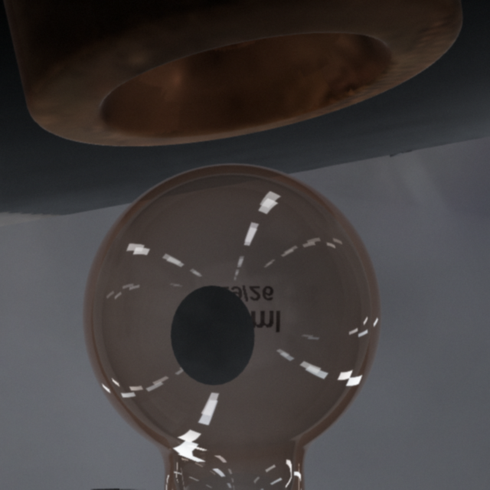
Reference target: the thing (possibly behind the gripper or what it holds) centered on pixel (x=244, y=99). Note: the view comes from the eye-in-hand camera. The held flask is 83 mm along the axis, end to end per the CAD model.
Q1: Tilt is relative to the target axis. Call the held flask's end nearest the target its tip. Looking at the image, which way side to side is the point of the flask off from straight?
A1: Right
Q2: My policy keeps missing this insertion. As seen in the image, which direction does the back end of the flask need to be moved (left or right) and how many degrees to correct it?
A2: Right, 10 degrees
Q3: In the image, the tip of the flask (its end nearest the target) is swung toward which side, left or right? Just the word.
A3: right
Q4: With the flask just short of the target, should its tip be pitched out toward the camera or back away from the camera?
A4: Out toward the camera
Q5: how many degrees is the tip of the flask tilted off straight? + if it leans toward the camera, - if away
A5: -13°
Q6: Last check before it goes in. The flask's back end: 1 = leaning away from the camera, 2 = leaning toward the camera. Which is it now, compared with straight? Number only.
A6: 2
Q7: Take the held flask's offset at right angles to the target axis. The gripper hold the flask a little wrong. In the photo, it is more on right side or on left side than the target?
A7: Left side
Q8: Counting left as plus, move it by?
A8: -4.9 mm
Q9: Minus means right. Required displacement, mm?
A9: -4.9 mm
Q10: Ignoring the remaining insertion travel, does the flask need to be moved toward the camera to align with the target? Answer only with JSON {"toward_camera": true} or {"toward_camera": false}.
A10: {"toward_camera": false}
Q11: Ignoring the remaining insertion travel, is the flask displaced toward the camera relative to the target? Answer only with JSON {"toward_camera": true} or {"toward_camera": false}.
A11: {"toward_camera": true}
